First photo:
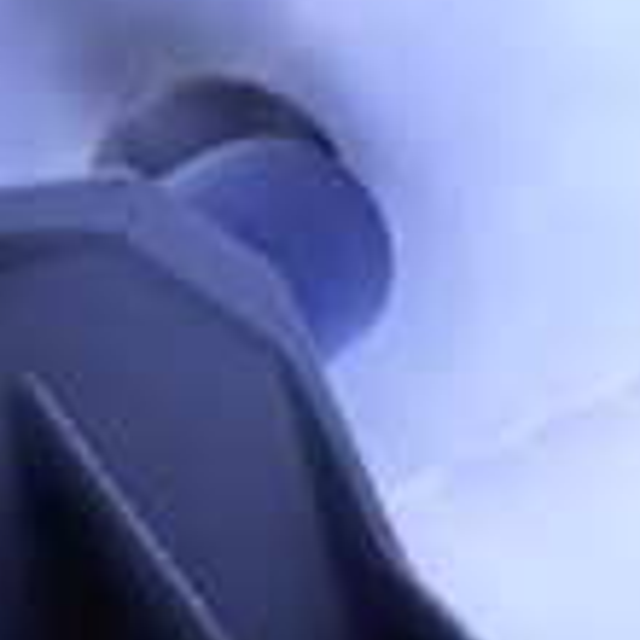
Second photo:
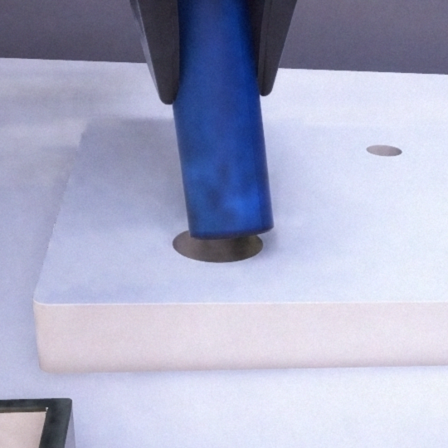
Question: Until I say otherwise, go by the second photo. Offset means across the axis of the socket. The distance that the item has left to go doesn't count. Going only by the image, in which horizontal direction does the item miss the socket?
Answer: Rightward
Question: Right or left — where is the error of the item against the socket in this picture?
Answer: Right
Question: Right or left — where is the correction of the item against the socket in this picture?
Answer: Left
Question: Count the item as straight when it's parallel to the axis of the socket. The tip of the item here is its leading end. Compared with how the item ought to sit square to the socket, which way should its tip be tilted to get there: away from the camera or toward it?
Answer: Away from the camera
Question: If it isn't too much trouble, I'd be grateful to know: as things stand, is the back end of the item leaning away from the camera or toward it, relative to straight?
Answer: Away
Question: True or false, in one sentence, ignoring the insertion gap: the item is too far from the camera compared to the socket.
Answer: False, it is not too far from the camera.
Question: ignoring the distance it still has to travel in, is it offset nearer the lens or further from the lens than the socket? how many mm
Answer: nearer the lens, 4 mm
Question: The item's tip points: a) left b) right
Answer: b
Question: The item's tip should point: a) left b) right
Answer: a
